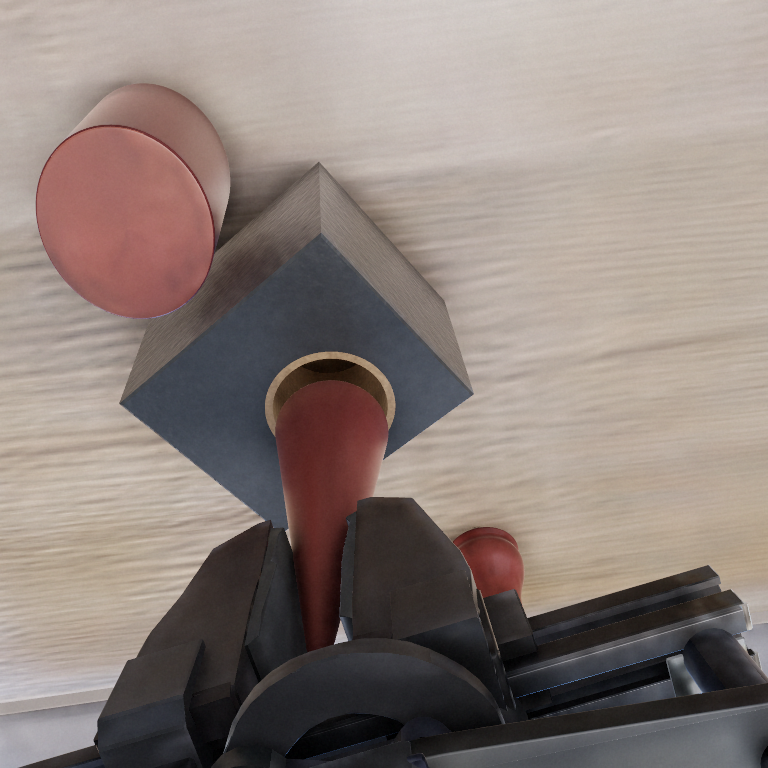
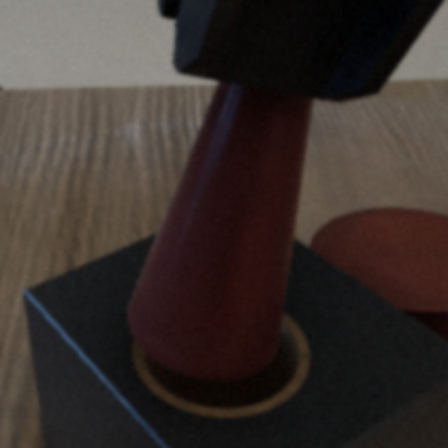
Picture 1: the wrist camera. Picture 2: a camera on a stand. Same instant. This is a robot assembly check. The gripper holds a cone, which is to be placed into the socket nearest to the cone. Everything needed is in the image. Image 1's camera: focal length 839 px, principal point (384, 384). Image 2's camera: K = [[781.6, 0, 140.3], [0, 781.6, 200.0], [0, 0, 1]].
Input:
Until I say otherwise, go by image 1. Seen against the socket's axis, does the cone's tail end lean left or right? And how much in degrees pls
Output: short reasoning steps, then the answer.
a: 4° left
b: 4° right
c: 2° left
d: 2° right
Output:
Leading end at (332, 432)
50 mm back along its center line: (324, 555)
If it were straight, that would be at (338, 598)
The difference has a component of 11.7 px left
At about 6.0 px/mm, that's 11.7 / 6.0 = 2.0 mm
Its tail end leans asin(2.0 / 50) = 2° that way, so its leading end points right
Answer: c
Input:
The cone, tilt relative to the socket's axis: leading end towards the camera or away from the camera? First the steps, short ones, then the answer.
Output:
Leading end at (332, 432)
50 mm back along its center line: (324, 555)
If it were straight, that would be at (338, 598)
The difference has a component of 40.4 px towards the camera
At about 4.42 px/mm, that's 40.4 / 4.42 = 9.1 mm
Its tail end leans asin(9.1 / 50) = 10° that way, so its leading end points away from the camera
Answer: away
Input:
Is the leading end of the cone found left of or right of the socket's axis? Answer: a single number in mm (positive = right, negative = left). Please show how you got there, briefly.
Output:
Leading end at (332, 432), socket at (330, 408)
Gap along the axis ≈ 5.0 mm
Pushed straight in, it lands at (331, 420)
Its miss has a component of 0.5 px right
Scale that way ≈ 4.46 px/mm
Offset = 0.5 / 4.46 = 0.1 mm
Answer: 0.1
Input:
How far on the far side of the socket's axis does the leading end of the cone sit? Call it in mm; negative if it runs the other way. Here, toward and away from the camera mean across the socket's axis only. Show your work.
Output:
Image 1: leading end at (332, 432), socket at (330, 408)
Image 2: leading end at (202, 325), socket at (220, 348)
Let g be the gap along the axis, d the offset away from image 1's camera, and s the offset to the right in image 1
s ≈ 0.1 mm
In image 1 it looks 5.2 mm out along the axis: 0.54 g + 0.84 d = 5.2
In image 2 it looks 3.4 mm out along the axis: 0.72 g - 0.02 d - 0.7 s = 3.4
Solving: g = 4.9 mm, d = 3.0 mm
Answer: 3.0
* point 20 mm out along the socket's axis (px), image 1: (332, 461)
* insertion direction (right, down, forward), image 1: [-0.08, -0.51, 0.85]
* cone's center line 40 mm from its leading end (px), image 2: (262, 103)
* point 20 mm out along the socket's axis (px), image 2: (224, 252)
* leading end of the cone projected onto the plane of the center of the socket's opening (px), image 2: (201, 348)
